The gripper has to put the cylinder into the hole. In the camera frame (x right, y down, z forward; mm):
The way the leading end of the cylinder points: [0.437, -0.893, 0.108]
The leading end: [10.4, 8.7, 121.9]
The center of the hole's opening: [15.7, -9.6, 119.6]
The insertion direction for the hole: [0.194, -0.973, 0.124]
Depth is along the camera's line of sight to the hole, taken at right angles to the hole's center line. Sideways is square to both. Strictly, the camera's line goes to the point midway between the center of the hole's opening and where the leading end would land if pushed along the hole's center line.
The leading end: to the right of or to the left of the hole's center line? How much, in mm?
2 mm left
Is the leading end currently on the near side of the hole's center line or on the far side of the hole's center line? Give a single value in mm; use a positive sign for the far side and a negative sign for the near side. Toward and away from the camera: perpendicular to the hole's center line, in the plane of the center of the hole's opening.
+4
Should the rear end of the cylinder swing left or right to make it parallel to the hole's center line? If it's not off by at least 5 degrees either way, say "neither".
Right
